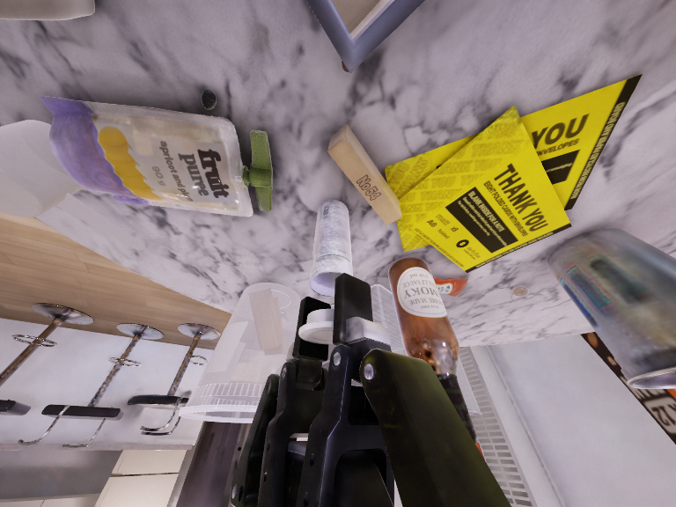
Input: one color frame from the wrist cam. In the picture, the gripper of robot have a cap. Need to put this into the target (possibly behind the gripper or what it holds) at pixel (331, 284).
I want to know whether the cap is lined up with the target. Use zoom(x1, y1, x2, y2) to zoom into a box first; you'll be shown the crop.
zoom(250, 240, 370, 360)
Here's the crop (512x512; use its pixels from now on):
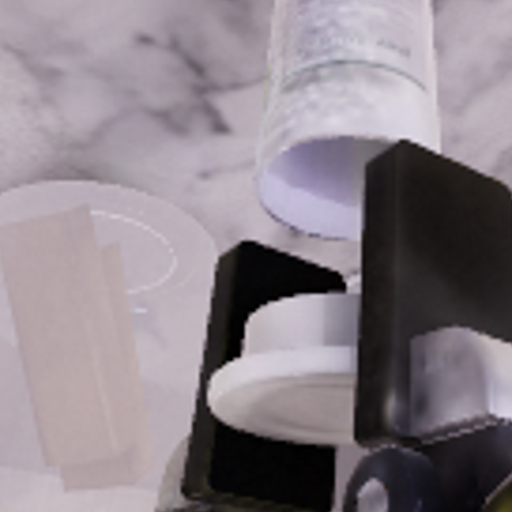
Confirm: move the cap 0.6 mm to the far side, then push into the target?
Not yet. Swing the cap's tail end 6 degrees to the near side, pivoting on its leading end. Then make that move, and guide it straight in.
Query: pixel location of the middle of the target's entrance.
(348, 190)
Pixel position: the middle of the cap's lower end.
(345, 331)
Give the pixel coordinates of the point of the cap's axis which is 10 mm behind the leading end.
(342, 406)
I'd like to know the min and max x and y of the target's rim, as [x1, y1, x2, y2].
[260, 135, 437, 237]
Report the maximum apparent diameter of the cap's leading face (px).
198 px
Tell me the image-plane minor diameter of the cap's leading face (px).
71 px
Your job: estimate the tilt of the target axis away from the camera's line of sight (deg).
55 degrees
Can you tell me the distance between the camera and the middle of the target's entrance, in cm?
14.0 cm
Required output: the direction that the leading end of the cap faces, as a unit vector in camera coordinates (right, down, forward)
[0.01, -0.80, 0.61]
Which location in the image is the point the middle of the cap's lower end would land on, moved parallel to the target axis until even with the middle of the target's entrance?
(348, 188)
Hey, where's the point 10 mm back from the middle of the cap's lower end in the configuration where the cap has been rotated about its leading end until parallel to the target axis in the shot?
(343, 403)
